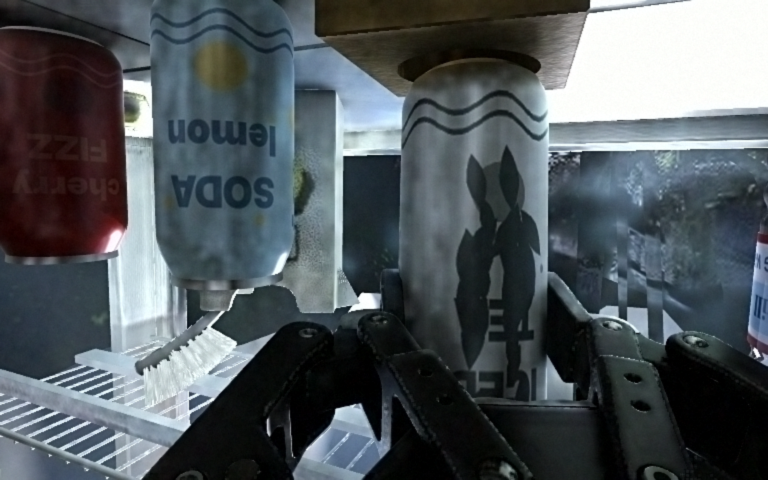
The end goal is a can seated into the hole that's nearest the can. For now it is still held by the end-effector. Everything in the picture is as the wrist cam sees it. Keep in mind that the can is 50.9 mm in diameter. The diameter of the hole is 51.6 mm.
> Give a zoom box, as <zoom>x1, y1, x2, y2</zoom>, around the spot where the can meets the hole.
<zoom>308, 0, 768, 460</zoom>
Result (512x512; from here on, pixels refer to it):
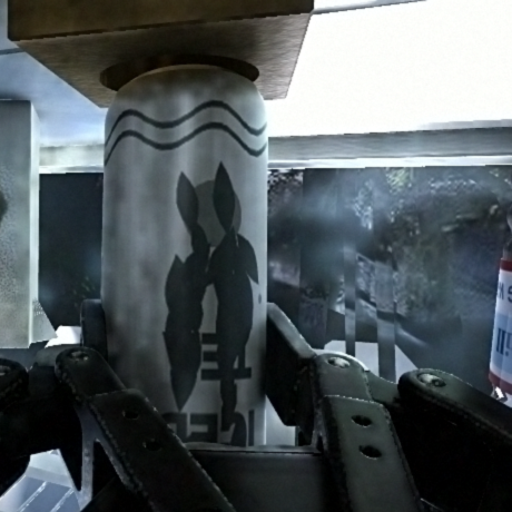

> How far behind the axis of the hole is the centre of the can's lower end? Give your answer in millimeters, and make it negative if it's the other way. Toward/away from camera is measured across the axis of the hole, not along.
-4

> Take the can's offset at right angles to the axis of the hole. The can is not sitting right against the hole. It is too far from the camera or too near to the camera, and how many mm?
Too near to the camera, by 4 mm.

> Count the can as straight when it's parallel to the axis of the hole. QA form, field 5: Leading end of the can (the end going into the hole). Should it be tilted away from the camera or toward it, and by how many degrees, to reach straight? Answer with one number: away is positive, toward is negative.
-8°

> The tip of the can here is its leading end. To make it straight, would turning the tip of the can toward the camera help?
Yes

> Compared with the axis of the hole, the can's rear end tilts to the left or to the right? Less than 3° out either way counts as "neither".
neither

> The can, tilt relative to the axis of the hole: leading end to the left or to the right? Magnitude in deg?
Left, 1°

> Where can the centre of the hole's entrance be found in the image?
(176, 79)

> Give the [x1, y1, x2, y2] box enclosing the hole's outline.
[98, 54, 259, 97]

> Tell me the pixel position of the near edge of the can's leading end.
(185, 61)

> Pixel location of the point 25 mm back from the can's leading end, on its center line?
(183, 166)

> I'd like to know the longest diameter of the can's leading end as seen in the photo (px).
130 px

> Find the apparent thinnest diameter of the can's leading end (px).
50 px

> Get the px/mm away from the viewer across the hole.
0.8

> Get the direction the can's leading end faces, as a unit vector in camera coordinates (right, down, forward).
[0.02, -1.00, 0.04]

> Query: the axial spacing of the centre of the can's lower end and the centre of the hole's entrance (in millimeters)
4 mm

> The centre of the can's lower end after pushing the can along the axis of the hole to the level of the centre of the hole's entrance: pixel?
(184, 75)

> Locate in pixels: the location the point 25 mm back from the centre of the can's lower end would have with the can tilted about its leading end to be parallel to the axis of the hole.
(181, 168)

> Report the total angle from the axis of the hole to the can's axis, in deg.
8°
